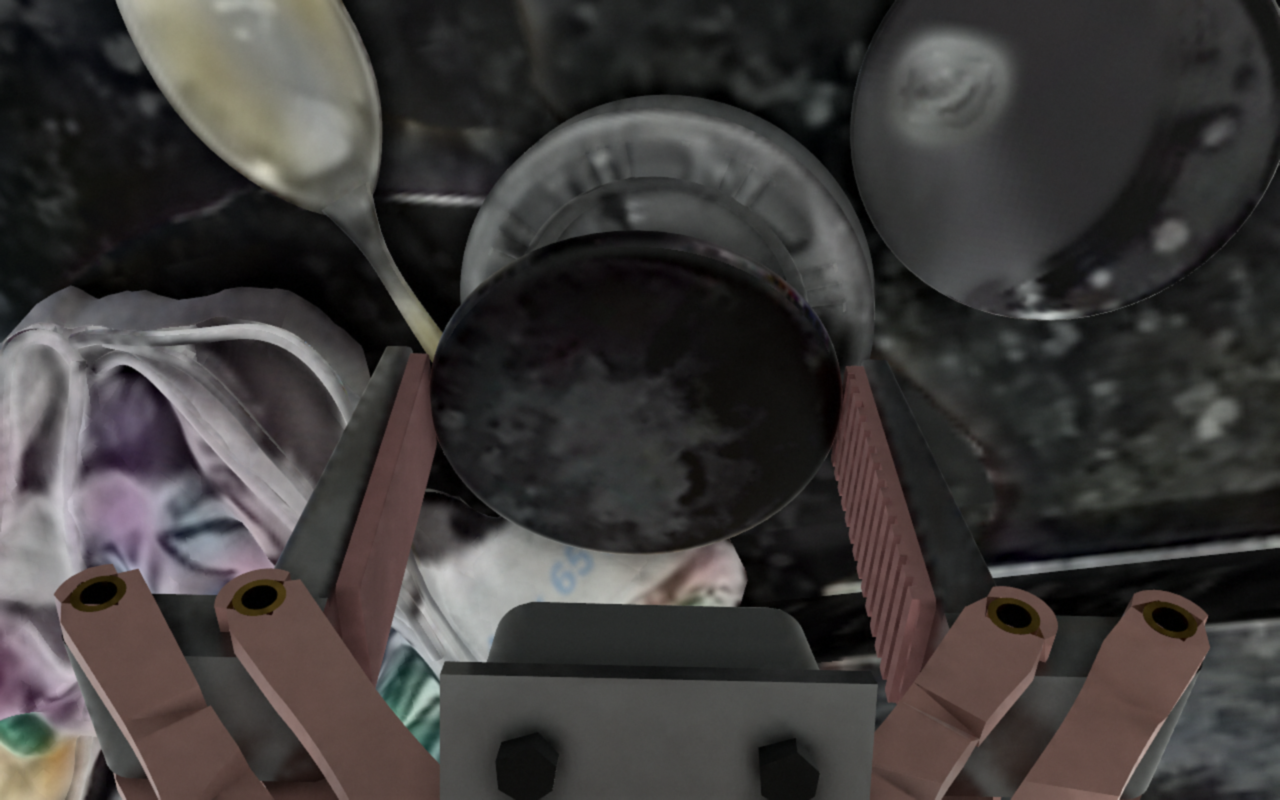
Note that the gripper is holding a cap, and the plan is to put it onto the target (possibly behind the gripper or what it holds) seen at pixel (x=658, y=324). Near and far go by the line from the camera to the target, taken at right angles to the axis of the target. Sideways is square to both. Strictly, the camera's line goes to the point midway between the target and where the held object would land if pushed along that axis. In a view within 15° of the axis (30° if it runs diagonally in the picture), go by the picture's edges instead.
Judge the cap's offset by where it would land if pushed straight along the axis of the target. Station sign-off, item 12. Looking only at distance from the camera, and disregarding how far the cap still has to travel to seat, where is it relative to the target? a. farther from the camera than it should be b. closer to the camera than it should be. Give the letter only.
a
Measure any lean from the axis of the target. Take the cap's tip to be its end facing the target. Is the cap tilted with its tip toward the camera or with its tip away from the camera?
It's tilted 9° with its tip toward the camera.
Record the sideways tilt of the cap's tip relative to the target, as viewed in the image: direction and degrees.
Left, 15°
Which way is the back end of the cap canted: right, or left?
It's canted right.
